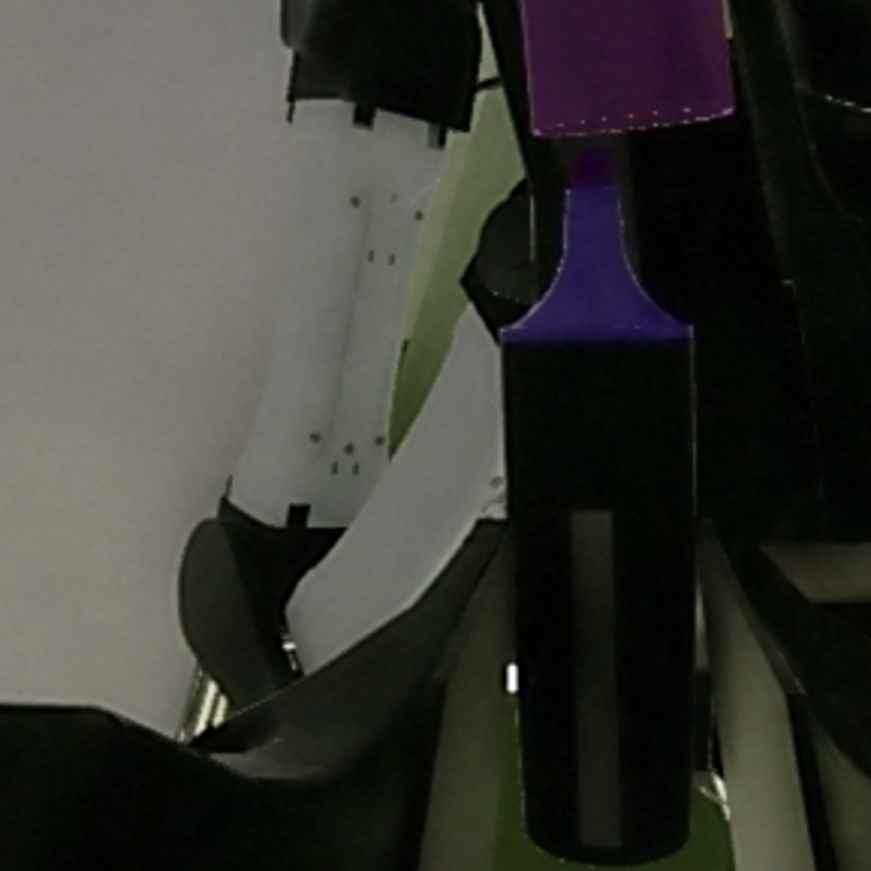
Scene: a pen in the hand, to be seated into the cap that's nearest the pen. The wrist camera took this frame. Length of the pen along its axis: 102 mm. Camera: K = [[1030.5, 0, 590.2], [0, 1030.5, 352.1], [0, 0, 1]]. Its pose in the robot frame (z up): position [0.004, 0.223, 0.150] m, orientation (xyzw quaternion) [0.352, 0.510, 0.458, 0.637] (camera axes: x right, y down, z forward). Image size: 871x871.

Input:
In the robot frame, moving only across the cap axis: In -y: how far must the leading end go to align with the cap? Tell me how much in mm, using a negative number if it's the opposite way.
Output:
-5.1
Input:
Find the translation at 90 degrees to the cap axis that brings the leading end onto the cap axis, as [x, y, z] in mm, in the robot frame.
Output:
[-7.5, 5.1, -3.4]
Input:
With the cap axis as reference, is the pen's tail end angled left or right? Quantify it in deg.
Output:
Left, 5°
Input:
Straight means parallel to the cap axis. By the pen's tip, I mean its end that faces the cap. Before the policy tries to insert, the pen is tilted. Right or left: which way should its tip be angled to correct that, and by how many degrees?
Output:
Left, 5 degrees
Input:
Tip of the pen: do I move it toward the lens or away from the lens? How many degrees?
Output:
Toward the lens, 4°
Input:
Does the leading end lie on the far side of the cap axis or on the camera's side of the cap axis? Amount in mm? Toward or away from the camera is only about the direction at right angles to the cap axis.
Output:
Unclear from this view: probably between 1.0 mm to the camera's side and 14.0 mm to the far side. I'd look again from closer, or from another side.
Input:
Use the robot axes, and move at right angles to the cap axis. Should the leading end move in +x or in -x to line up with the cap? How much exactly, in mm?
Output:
Hard to tell from this view: probably between 18.0 mm -x and 3.0 mm -x. A closer look or another angle would help.
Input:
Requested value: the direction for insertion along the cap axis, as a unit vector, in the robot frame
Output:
[0.12, -0.43, -0.90]
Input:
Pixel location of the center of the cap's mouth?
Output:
(632, 122)
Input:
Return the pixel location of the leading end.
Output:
(592, 142)
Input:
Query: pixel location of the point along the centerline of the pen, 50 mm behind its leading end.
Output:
(600, 494)
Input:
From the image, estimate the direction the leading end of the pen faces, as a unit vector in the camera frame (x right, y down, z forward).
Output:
[-0.02, -1.00, -0.04]
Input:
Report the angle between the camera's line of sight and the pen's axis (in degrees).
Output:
81°
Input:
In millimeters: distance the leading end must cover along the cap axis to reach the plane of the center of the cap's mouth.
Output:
1.3 mm
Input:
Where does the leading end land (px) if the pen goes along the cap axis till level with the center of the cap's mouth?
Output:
(591, 133)
